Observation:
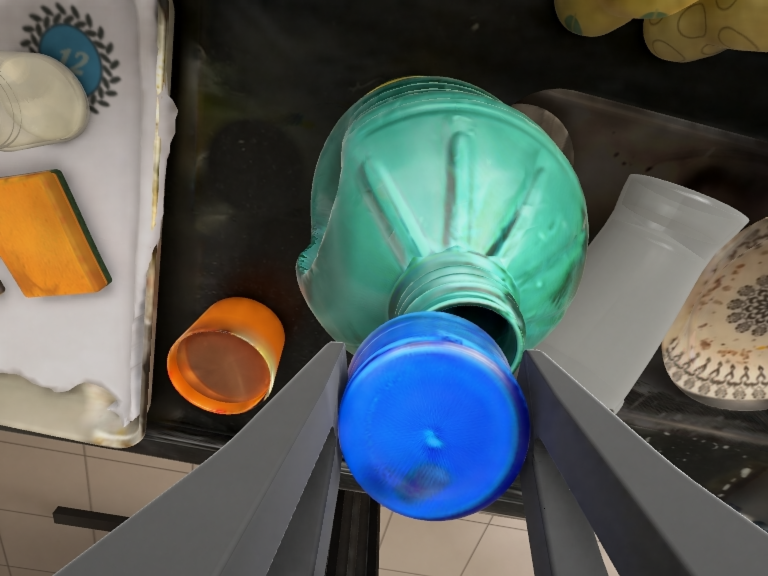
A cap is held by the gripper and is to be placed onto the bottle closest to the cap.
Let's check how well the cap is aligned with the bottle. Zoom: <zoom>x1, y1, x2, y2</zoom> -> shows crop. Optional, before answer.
<zoom>290, 230, 590, 530</zoom>
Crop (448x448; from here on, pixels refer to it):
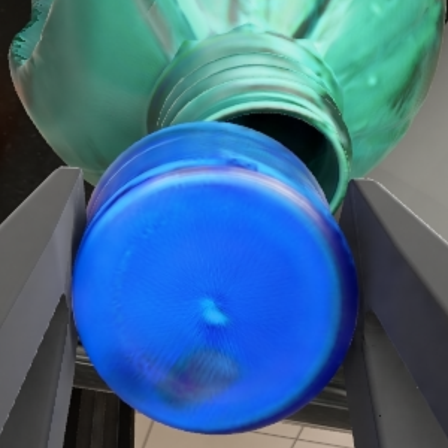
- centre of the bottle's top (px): (260, 184)
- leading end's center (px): (206, 241)
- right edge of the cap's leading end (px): (329, 220)
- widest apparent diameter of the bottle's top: 183 px
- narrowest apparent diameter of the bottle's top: 147 px
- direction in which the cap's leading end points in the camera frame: [0.06, -0.10, 0.99]
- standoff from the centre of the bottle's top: 9.1 mm
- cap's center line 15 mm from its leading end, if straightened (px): (216, 324)
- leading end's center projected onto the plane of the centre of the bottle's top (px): (201, 202)
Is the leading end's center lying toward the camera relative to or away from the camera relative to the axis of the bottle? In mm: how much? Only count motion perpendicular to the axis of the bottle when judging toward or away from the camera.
1.6 mm away
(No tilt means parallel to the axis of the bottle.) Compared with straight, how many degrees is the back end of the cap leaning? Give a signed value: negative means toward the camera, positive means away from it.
-20.9°
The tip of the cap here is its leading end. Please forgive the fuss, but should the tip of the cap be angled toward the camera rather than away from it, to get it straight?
Yes
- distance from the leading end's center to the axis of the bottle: 9.3 mm
